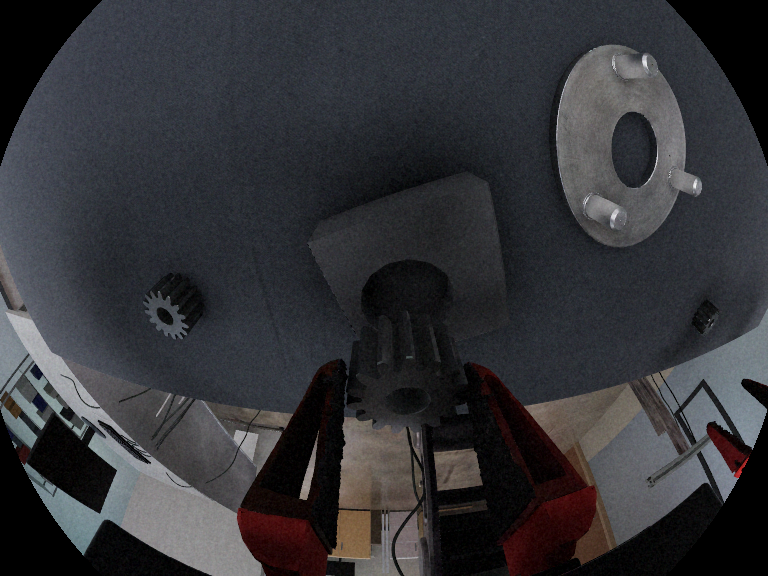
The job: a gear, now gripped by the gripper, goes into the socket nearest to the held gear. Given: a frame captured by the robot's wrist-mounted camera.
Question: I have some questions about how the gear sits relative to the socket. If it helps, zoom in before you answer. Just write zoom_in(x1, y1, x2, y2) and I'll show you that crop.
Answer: zoom_in(300, 210, 530, 440)
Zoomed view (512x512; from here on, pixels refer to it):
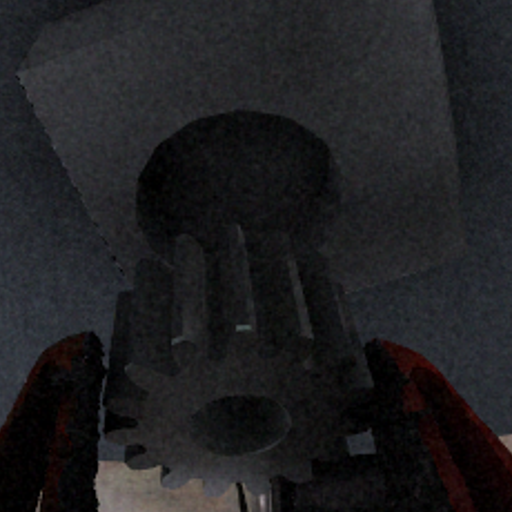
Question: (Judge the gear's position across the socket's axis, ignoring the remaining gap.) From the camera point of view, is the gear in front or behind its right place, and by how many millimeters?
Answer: Behind, 3.8 mm
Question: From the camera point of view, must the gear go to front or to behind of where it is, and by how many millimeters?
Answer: To front, 3.8 mm
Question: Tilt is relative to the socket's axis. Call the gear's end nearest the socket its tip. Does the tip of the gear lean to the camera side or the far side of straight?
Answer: It leans to the far side, by 4°.
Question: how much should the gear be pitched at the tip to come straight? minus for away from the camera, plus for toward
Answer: +4°
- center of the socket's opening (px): (240, 205)
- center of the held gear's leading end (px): (231, 319)
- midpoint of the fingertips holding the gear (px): (235, 371)
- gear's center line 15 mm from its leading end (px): (236, 379)
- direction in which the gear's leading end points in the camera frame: [0.00, -0.47, 0.88]
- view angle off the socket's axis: 35 deg
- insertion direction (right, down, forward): [-0.01, -0.53, 0.85]
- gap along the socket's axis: 30.5 mm
